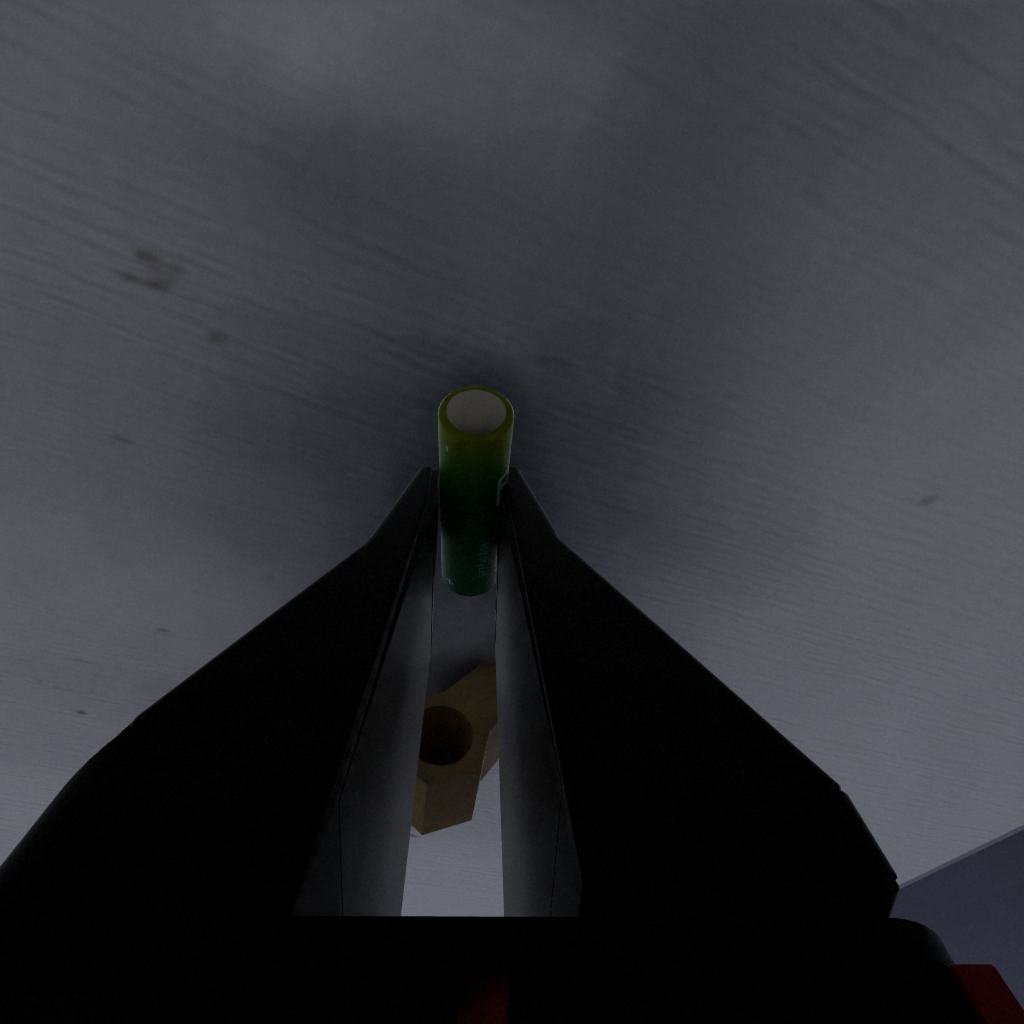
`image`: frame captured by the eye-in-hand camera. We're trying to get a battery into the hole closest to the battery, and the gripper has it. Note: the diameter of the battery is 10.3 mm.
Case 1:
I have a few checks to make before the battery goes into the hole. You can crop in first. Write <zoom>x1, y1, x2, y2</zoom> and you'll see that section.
<zoom>160, 290, 680, 810</zoom>
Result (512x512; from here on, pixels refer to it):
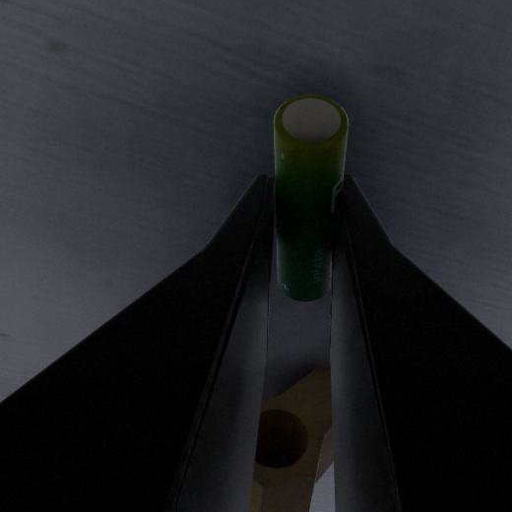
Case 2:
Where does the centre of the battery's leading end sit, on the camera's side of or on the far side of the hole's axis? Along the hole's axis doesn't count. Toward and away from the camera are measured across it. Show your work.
Leading end at [305, 281], hole at [276, 437]
Gap along the axis ≈ 45.4 mm
Pushed straight in, it lands at [288, 412]
Its miss has a component of 26.5 px away from the camera
Scale that way ≈ 3.97 px/mm
Offset = 26.5 / 3.97 = 6.7 mm
Final answer: Far side
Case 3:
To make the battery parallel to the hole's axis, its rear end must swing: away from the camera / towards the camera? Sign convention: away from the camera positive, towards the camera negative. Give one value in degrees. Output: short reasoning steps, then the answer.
Leading end at [305, 281]
30 mm back along its center line: [308, 183]
If it were straight, that would be at [321, 156]
The difference has a component of 25.3 px towards the camera
At about 4.1 px/mm, that's 25.3 / 4.1 = 6.2 mm
Its rear end leans asin(6.2 / 30) = 12° that way, so its leading end points away from the camera
Final answer: 12
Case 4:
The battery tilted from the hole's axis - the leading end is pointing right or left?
Right
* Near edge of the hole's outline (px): [272, 467]
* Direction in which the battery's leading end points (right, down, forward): [-0.07, 0.57, 0.82]
